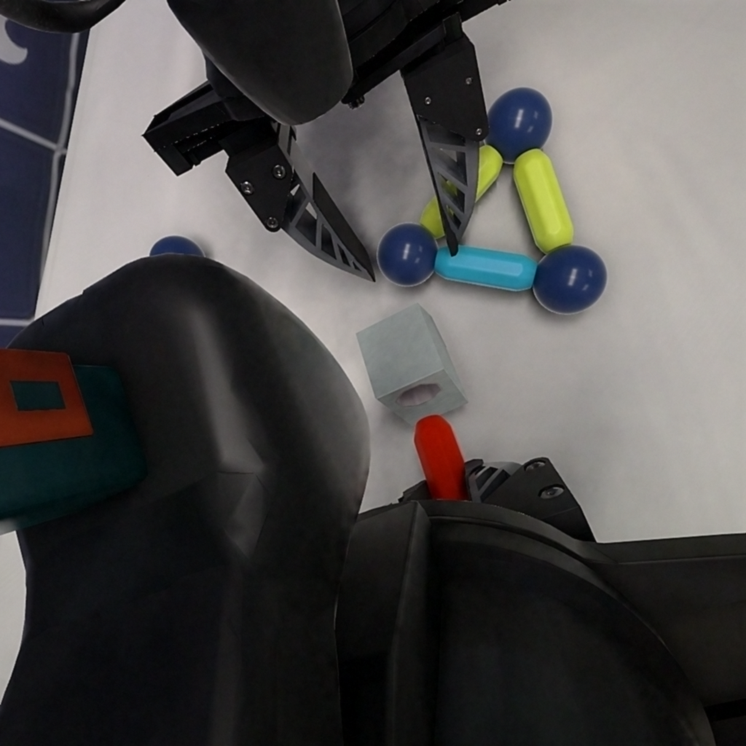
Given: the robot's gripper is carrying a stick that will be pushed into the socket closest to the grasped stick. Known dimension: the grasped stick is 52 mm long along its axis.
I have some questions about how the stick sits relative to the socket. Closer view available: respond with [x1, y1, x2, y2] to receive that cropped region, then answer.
[360, 360, 550, 550]
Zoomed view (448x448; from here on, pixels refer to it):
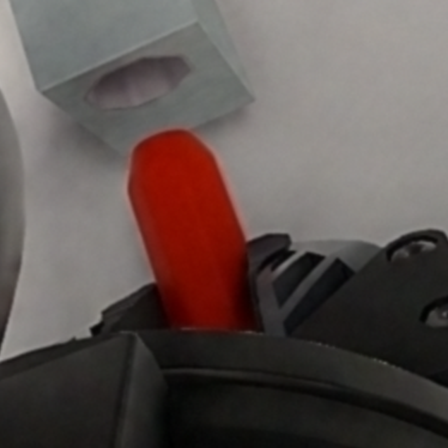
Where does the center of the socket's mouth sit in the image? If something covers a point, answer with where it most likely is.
(139, 83)
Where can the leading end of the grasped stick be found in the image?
(162, 144)
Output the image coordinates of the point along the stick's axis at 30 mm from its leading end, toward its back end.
(214, 291)
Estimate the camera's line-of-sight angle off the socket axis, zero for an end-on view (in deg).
67°
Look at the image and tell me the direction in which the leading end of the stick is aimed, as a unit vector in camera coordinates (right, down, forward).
[-0.24, -0.83, 0.51]
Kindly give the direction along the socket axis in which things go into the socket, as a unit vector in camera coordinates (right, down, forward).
[-0.26, -0.84, 0.47]
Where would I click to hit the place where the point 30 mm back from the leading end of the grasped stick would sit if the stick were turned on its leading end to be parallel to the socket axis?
(215, 292)
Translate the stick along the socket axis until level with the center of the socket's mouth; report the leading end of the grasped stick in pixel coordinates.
(140, 84)
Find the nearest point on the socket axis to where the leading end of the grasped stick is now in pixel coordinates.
(161, 143)
